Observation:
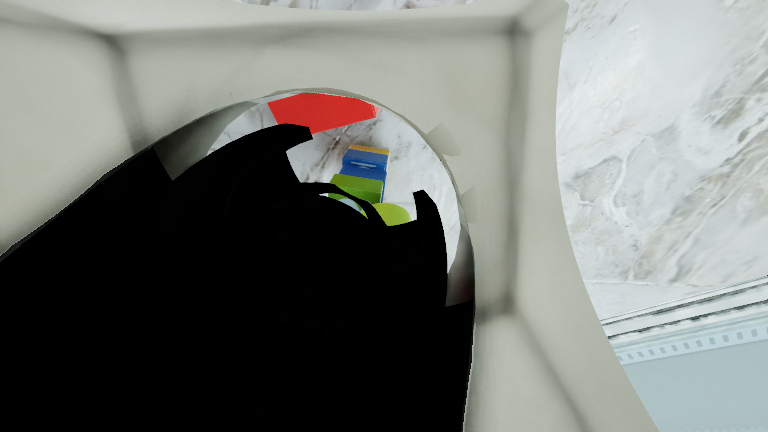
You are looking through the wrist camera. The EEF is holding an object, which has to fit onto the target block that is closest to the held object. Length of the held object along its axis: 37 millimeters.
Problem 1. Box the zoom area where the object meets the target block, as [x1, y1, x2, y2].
[280, 80, 510, 310]
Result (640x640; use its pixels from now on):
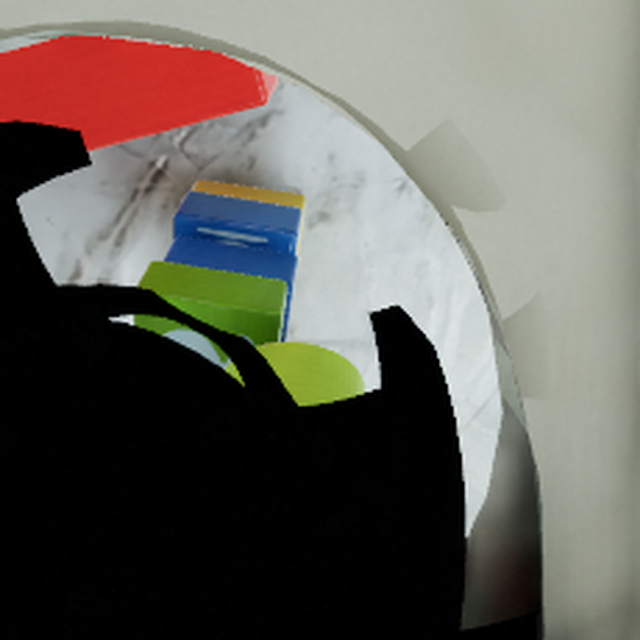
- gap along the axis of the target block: 5.4 mm
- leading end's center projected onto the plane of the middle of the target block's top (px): (294, 373)
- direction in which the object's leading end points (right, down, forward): [0.03, -0.76, 0.65]
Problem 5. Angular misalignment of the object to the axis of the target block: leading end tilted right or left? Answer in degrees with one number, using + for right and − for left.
-6.9
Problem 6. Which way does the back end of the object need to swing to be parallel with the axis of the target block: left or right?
left
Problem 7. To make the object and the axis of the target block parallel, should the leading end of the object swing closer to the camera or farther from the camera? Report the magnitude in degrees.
10.9° farther
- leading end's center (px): (292, 389)
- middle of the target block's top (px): (203, 363)
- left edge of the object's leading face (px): (219, 378)
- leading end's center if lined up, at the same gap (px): (197, 380)
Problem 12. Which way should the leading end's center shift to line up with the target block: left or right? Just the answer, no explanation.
left
